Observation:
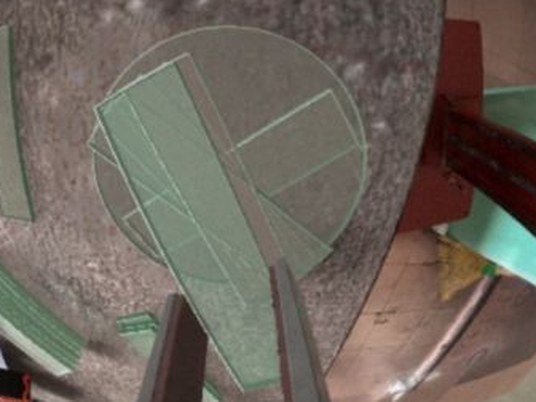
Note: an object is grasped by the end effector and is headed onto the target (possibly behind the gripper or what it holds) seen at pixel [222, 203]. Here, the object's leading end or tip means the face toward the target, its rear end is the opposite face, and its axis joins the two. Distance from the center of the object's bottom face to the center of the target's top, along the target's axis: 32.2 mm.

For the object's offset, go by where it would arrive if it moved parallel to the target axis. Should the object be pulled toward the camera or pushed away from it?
pulled
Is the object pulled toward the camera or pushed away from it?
pushed
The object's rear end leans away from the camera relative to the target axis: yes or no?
No
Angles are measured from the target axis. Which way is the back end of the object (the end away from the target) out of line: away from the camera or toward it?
Toward it
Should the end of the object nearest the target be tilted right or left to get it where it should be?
left
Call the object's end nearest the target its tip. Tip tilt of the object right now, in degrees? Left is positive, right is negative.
-6°
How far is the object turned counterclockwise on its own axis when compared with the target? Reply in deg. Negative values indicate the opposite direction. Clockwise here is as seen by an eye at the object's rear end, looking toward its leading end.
0
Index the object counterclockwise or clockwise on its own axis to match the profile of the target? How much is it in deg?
0°
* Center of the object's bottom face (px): (215, 256)
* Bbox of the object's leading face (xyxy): [100, 63, 311, 384]
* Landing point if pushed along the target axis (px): (221, 208)
